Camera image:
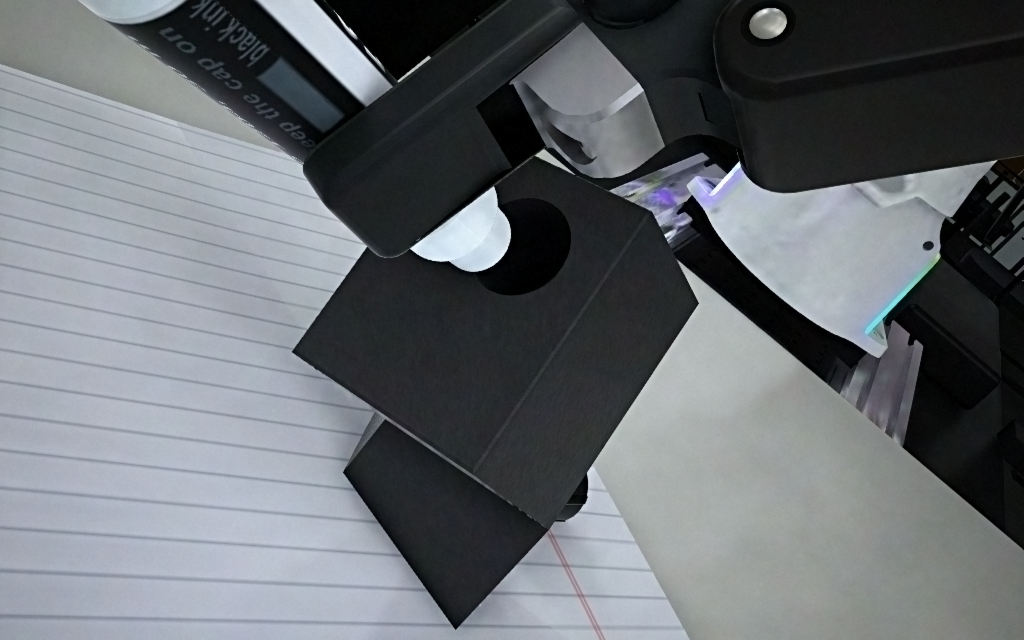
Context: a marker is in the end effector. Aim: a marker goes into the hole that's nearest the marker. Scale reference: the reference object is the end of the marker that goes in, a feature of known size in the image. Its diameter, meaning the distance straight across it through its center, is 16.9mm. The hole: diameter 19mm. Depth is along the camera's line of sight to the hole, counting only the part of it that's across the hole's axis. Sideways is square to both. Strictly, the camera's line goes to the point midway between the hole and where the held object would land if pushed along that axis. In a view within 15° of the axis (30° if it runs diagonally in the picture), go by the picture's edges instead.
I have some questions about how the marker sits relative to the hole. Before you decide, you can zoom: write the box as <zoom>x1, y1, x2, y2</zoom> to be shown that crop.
<zoom>280, 0, 750, 470</zoom>
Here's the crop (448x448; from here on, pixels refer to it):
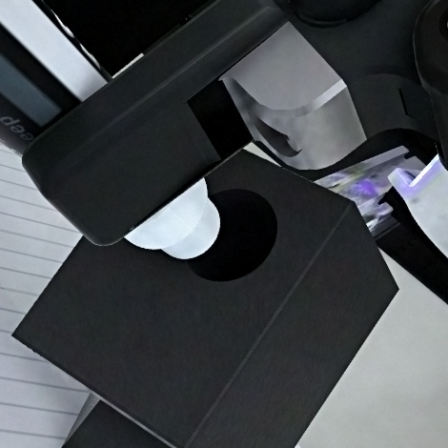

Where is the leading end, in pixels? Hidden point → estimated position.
(188,226)

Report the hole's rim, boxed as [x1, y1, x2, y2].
[180, 189, 277, 281]

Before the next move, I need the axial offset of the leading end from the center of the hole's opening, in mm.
10

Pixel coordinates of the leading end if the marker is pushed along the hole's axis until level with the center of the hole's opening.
(207,250)

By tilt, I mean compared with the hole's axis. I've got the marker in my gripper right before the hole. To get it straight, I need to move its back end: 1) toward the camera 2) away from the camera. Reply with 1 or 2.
2

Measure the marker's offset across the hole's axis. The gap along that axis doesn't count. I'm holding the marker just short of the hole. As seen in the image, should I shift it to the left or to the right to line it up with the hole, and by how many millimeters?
To the right, 5 mm

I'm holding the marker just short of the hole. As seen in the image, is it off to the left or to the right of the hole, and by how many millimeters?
To the left, 5 mm

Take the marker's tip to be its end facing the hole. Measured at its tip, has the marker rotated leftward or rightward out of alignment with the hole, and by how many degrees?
Rightward, 4°

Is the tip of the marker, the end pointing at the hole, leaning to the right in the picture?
Yes
